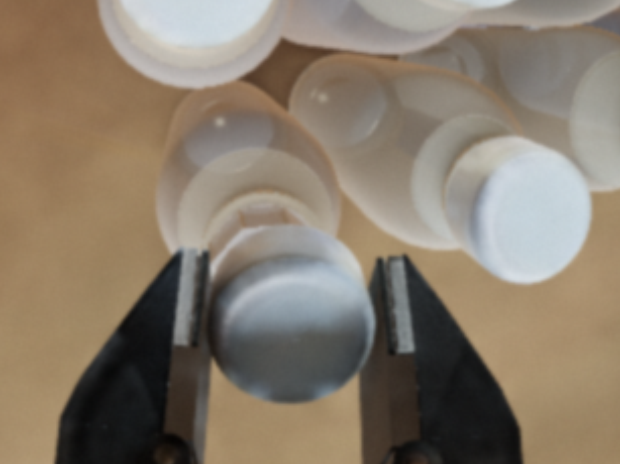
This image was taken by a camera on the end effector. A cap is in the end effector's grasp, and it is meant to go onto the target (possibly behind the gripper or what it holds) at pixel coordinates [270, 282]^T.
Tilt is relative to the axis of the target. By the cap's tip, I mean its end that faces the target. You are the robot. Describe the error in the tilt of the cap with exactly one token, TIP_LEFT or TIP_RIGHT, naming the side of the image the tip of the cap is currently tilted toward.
TIP_RIGHT
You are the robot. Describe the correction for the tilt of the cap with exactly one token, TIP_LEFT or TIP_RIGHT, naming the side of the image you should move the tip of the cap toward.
TIP_LEFT
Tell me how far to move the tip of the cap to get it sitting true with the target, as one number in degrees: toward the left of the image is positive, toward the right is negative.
6°
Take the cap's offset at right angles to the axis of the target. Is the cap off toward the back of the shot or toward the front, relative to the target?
Toward the back
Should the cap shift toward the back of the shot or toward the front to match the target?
Toward the front
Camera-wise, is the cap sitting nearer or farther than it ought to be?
farther
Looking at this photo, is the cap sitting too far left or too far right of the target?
It's sitting too far right.
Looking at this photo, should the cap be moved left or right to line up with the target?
It should be moved left.
